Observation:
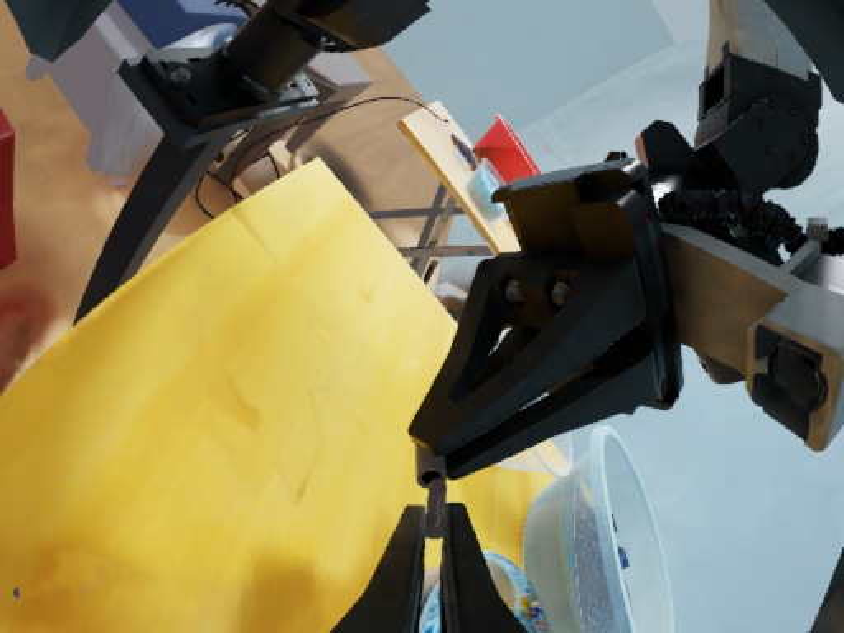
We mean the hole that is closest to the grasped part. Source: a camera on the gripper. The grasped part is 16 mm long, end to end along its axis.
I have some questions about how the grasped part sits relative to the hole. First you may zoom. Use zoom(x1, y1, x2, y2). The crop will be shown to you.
zoom(360, 430, 530, 600)
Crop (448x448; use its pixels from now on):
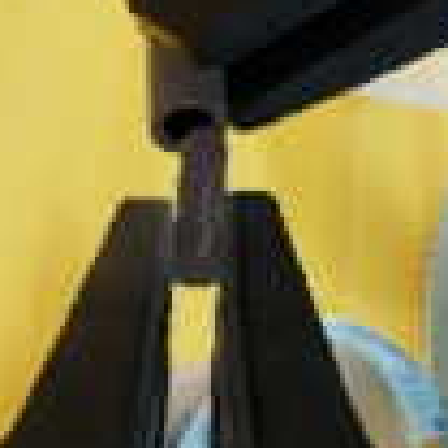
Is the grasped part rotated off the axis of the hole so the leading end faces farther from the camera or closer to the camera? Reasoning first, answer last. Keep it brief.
If it were straight, the grasped part would be seen about 45° from end-on
It's seen about 53° from end-on
Its tail end leans 53 - 45 = 8° farther from the camera, so its leading end points closer to the camera
Answer: closer
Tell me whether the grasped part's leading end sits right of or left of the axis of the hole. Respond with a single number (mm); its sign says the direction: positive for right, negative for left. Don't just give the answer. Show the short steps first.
Leading end at (206, 140), hole at (188, 128)
Gap along the axis ≈ 1.9 mm
Pushed straight in, it lands at (205, 128)
Its miss has a component of 16.7 px right
Scale that way ≈ 9.48 px/mm
Offset = 16.7 / 9.48 = 1.8 mm
Answer: 1.8
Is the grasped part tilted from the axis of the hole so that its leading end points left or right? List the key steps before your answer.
Leading end at (206, 140)
10 mm back along its center line: (198, 220)
If it were straight, that would be at (210, 212)
The difference has a component of 12.0 px left
At about 10.28 px/mm, that's 12.0 / 10.28 = 1.2 mm
Its tail end leans asin(1.2 / 10) = 7° that way, so its leading end points right
Answer: right
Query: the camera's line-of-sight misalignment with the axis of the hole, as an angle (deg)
45
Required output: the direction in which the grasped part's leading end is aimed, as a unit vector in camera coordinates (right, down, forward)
[0.10, -0.49, 0.87]
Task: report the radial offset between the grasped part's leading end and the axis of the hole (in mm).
1.8
